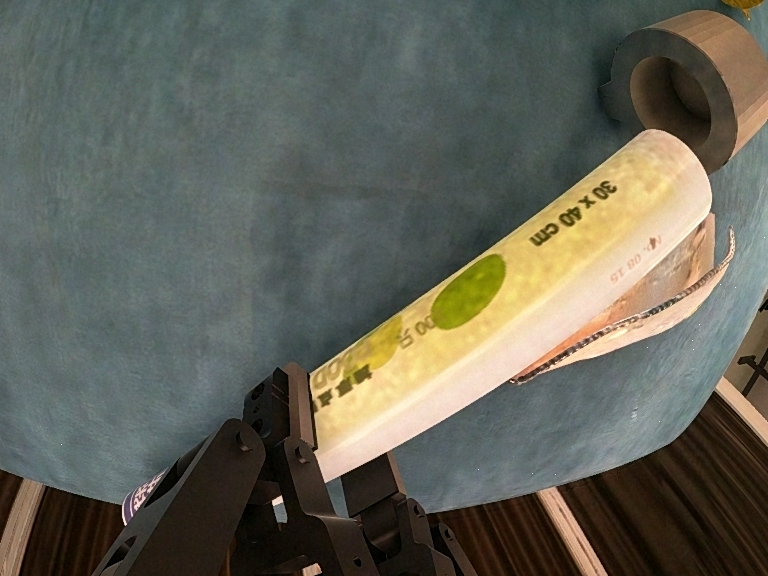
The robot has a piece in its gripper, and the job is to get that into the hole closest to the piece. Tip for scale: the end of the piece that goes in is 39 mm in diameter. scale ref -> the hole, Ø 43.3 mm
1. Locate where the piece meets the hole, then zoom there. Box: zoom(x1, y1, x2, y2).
zoom(308, 0, 768, 460)
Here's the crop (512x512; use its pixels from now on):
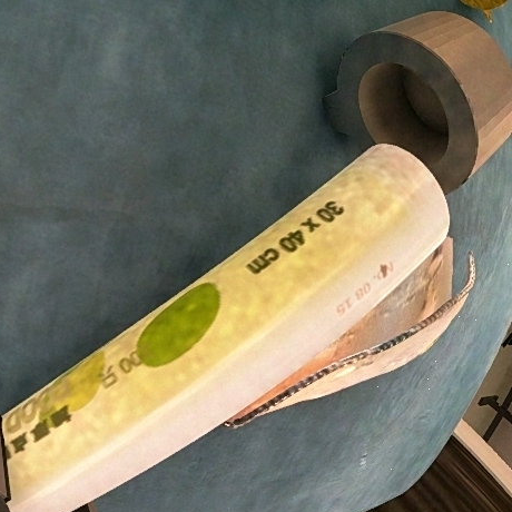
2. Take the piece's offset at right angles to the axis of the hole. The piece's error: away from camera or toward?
Toward the camera.
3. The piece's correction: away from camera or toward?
Away from the camera.
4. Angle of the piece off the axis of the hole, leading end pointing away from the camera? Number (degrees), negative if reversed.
-9
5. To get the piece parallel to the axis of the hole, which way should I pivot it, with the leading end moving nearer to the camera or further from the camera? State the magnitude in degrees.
9° further
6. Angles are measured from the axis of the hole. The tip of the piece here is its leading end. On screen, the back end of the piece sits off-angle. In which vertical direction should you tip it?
Up
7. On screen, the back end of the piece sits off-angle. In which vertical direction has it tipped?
Down
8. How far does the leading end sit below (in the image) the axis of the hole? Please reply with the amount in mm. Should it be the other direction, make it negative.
22.5
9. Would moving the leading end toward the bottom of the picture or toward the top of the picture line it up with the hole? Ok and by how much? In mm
22.5 mm up
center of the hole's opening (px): [401, 117]
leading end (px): [407, 194]
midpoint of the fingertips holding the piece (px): [17, 467]
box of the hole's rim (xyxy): [358, 62, 448, 169]
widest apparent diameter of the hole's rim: 117 px
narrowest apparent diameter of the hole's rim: 77 px
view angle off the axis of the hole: 40°
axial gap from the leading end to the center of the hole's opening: 29.5 mm
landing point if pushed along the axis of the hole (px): [445, 161]
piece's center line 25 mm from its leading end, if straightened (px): [364, 228]
